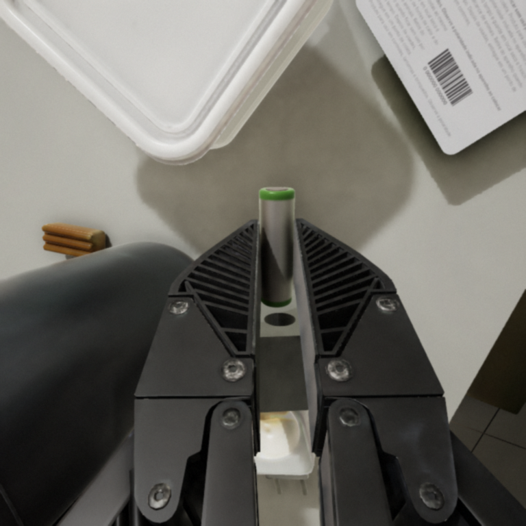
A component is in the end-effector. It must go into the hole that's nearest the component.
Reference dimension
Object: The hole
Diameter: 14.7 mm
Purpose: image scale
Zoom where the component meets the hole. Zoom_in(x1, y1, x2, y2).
zoom_in(180, 180, 370, 370)
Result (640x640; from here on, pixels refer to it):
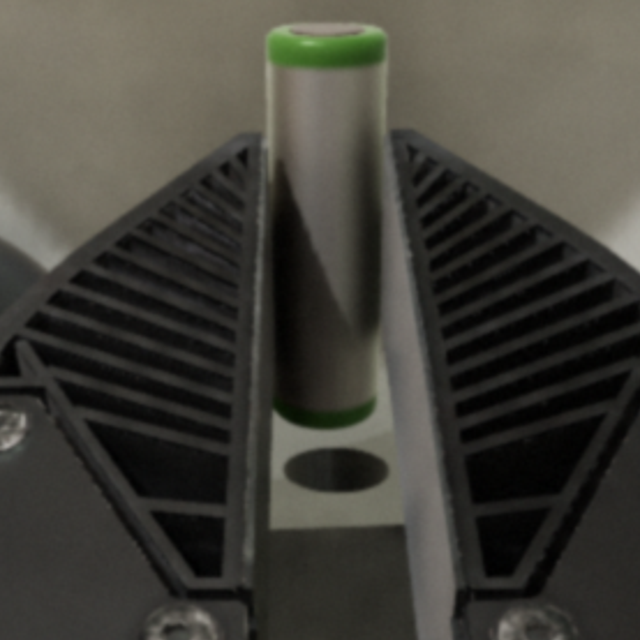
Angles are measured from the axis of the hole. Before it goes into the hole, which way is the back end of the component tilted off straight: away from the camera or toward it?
The back end is tilted 7° toward the camera.
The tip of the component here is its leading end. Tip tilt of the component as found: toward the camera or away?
As found, the tip is tilted 7° away from the camera.
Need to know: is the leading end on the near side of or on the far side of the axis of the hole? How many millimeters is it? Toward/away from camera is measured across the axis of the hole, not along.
4.7 mm to the near side
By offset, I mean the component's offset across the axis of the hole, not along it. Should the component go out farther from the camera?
Yes
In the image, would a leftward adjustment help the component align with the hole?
No
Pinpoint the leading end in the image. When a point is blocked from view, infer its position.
(324, 414)
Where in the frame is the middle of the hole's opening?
(336, 469)
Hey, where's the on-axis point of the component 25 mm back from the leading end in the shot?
(325, 235)
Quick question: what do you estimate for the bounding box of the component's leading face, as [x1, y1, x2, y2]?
[274, 391, 374, 439]
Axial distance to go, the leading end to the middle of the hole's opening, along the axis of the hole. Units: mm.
10.1 mm
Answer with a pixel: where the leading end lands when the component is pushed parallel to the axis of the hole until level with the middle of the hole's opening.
(324, 484)
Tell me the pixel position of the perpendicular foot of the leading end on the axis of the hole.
(336, 401)
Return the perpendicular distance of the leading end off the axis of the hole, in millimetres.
5.0
